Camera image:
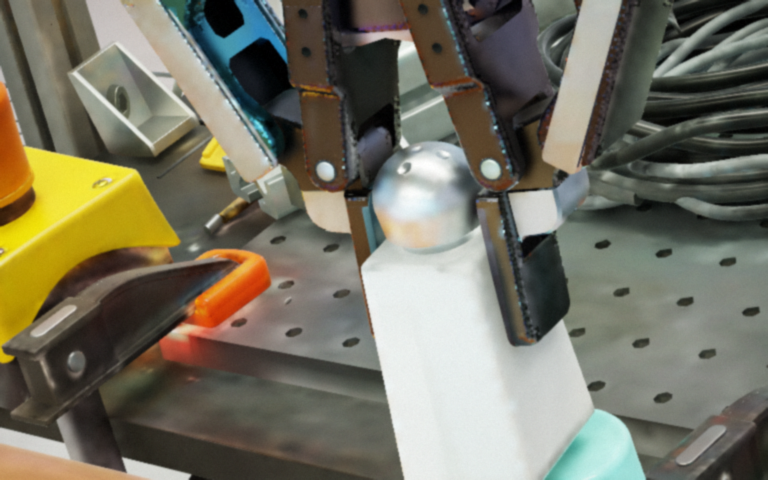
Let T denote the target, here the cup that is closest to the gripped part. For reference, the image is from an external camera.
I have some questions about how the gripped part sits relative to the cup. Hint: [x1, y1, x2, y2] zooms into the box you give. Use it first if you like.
[270, 40, 710, 480]
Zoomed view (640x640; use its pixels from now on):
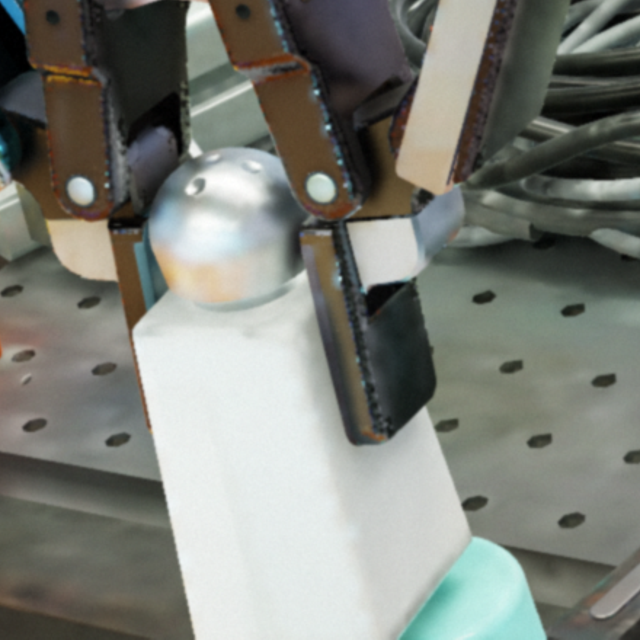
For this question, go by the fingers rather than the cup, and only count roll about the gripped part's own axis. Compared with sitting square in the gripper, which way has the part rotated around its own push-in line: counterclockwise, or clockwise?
It has rotated clockwise, by 2 degrees.
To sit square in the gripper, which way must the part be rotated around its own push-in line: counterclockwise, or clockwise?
It must be rotated counterclockwise, by 2 degrees.
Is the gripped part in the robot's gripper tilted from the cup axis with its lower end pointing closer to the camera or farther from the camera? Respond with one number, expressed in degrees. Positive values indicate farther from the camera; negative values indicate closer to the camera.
-1
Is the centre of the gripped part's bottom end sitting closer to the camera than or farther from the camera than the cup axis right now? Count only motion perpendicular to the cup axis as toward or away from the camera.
Closer
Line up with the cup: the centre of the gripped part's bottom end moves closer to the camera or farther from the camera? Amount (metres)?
Farther, 0.0028 m
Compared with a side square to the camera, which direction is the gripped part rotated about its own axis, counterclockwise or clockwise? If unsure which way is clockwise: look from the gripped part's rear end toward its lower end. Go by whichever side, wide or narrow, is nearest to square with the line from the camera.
Clockwise
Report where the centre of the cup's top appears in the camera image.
(405, 594)
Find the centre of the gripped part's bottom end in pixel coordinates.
(336, 594)
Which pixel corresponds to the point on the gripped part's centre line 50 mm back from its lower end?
(260, 325)
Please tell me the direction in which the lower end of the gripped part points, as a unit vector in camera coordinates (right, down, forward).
[0.25, 0.87, 0.43]
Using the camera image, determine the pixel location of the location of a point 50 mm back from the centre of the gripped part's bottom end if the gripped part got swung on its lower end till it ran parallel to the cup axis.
(260, 327)
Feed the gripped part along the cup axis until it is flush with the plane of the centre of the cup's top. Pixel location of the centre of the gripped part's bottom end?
(344, 620)
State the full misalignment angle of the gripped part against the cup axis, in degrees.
1 deg
